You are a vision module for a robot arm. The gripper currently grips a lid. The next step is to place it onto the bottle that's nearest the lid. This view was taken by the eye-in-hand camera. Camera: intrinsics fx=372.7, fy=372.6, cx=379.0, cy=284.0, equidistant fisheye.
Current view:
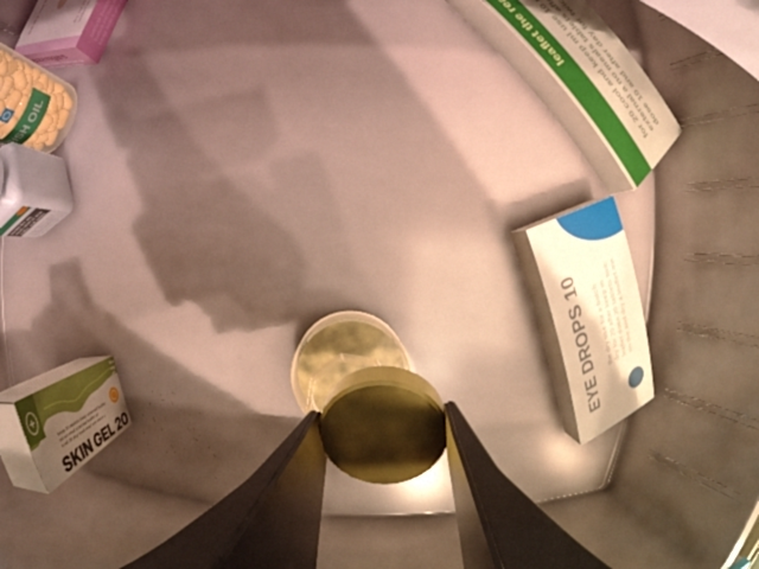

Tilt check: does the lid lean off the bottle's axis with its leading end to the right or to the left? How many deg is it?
right, 8°

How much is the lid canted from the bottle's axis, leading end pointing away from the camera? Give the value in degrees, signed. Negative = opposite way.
-7

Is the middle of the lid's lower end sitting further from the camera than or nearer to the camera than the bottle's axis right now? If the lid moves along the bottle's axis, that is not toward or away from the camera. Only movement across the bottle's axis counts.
further

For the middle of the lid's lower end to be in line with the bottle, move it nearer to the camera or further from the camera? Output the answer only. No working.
nearer

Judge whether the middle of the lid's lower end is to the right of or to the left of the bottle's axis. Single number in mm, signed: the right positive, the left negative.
+9.2
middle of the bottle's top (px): [352, 402]
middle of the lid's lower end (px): [384, 420]
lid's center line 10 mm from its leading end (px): [382, 439]
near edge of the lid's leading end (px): [376, 365]
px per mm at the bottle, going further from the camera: 2.8
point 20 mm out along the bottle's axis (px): [353, 428]
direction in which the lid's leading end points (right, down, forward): [0.05, -0.21, 0.98]
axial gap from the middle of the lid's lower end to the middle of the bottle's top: 12.0 mm
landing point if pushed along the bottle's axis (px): [380, 405]
